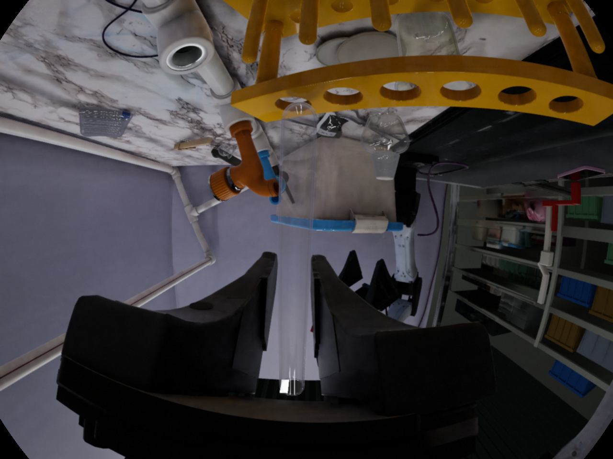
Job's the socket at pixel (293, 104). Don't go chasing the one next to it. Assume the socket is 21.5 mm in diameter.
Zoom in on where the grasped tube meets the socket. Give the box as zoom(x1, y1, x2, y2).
zoom(190, 30, 380, 220)
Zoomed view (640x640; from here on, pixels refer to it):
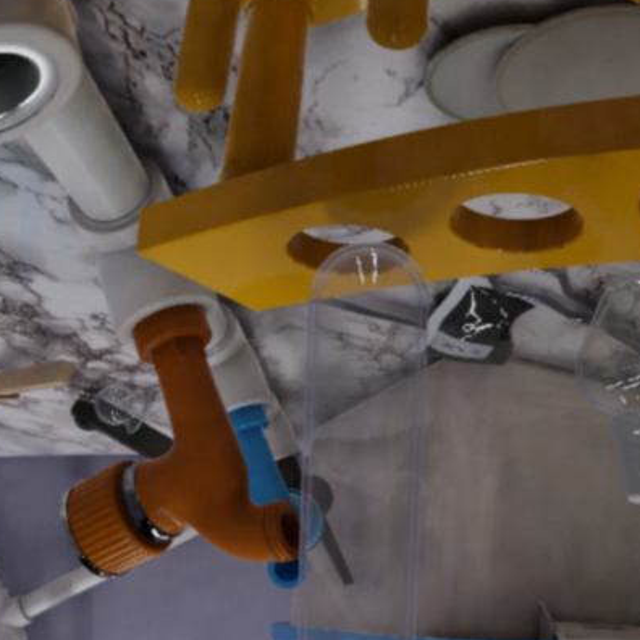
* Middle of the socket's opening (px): (348,251)
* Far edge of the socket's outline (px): (347,274)
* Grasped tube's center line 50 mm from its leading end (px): (359,539)
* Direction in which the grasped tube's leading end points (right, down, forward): [0.04, -0.97, -0.22]
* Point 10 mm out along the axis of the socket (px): (344,301)
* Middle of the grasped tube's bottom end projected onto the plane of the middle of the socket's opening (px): (373,222)
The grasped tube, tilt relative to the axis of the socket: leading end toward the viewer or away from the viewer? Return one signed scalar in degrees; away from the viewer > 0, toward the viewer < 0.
-8.6
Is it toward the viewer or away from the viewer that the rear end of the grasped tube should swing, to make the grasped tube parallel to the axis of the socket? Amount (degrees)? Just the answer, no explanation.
Toward, 8.6°
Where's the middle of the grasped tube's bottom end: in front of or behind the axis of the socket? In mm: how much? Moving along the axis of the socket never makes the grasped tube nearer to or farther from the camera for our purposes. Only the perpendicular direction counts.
In front, 12.7 mm
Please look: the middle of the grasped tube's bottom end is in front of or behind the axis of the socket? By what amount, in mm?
In front, 12.7 mm
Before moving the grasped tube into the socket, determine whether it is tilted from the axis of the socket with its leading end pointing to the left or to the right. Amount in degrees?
Left, 0.7°
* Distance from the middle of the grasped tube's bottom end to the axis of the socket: 13.3 mm
